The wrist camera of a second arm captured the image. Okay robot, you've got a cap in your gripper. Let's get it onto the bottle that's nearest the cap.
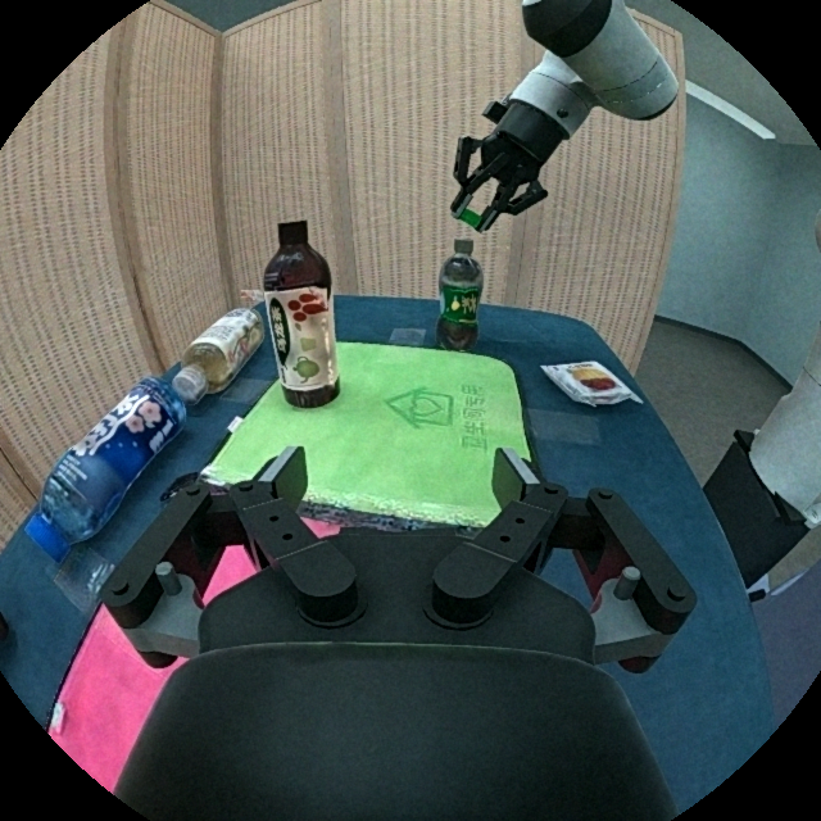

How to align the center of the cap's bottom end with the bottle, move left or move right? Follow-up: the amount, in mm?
left, 0.4 mm
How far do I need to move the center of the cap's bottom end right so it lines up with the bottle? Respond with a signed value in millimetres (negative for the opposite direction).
-0.4
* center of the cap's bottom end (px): [465, 222]
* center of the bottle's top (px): [464, 239]
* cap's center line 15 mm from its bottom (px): [471, 213]
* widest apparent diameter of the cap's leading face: 23 px
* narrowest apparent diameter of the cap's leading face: 0 px
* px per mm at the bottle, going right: 0.8
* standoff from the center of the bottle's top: 23.0 mm
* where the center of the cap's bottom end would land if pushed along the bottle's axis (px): [464, 239]
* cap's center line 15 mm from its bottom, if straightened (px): [466, 211]
